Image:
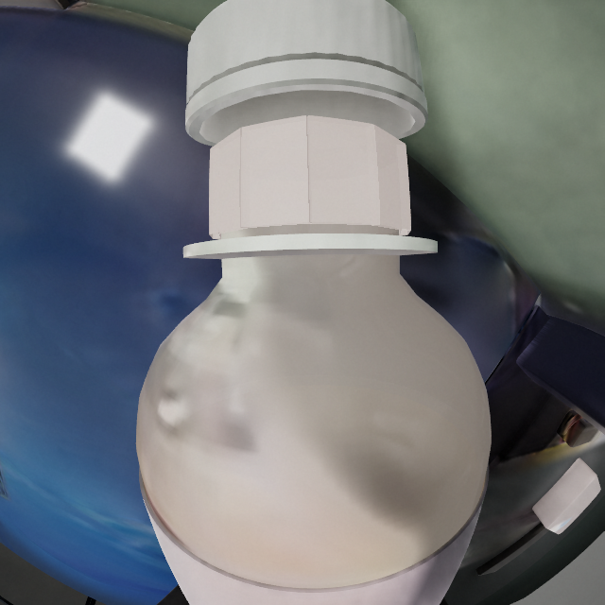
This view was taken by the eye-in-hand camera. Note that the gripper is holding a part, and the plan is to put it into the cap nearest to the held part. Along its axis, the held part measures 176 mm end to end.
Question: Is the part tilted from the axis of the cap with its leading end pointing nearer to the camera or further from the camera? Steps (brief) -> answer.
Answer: If it were straight, the part would be seen about 81° from end-on
It's seen about 71° from end-on
Its rear end leans 81 - 71 = 10° nearer to the camera, so its leading end points further from the camera
So: further
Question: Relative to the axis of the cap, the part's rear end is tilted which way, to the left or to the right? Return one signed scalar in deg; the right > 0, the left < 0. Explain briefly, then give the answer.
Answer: Leading end at (308, 159)
50 mm back along its center line: (313, 433)
If it were straight, that would be at (318, 410)
The difference has a component of 5.0 px to the left
At about 4.89 px/mm, that's 5.0 / 4.89 = 1.0 mm
Its rear end leans asin(1.0 / 50) = 1° that way, so its leading end points to the right
So: -1
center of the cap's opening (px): (307, 128)
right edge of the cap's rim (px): (410, 130)
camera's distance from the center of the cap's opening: 5.2 cm
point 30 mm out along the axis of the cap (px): (315, 303)
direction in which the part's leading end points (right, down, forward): [-0.02, -0.99, -0.14]
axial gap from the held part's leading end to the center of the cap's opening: 5.0 mm
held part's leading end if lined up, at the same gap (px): (309, 157)
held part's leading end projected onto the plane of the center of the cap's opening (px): (306, 131)
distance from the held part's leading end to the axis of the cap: 2.0 mm
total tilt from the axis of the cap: 10 degrees
